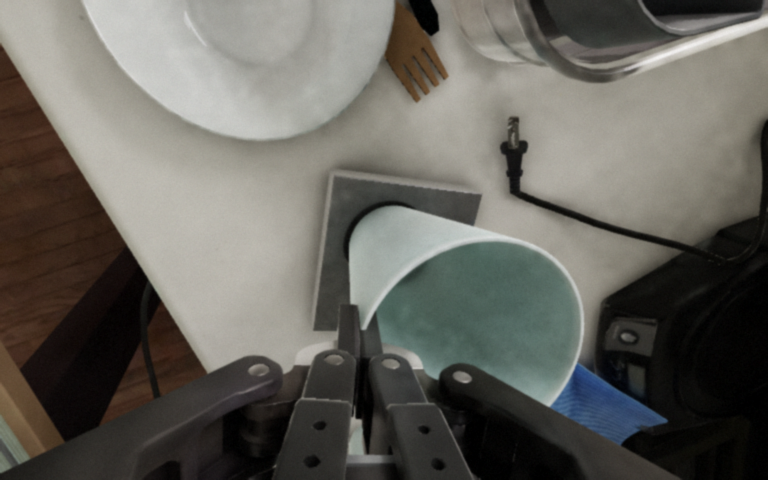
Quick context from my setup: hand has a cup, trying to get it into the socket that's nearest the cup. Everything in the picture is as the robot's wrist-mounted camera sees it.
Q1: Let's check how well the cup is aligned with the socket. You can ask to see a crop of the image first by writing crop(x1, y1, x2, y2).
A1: crop(290, 140, 610, 460)
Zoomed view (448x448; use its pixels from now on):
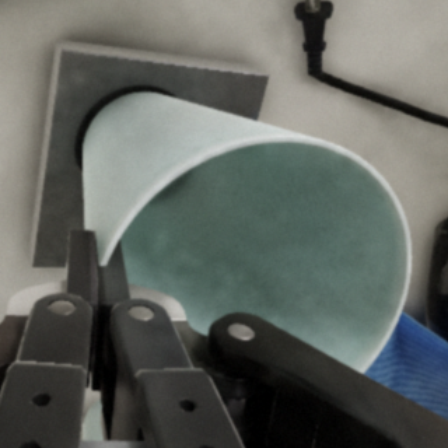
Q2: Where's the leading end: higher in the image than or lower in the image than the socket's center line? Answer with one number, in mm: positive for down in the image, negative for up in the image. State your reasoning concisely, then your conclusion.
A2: Leading end at (140, 149), socket at (137, 145)
Gap along the axis ≈ 3.7 mm
Pushed straight in, it lands at (138, 146)
Its miss has a component of 0.6 px down in the image
Scale that way ≈ 1.93 px/mm
Offset = 0.6 / 1.93 = 0.3 mm
Answer: 0.3
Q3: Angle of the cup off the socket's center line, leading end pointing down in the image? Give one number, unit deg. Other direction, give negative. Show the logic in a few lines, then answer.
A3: Leading end at (140, 149)
50 mm back along its center line: (171, 188)
If it were straight, that would be at (172, 197)
The difference has a component of 9.5 px up in the image
At about 2.28 px/mm, that's 9.5 / 2.28 = 4.2 mm
Its back end leans asin(4.2 / 50) = 5° that way, so its leading end points down in the image
Answer: 5
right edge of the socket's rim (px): (196, 140)
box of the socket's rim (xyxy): [74, 85, 196, 201]
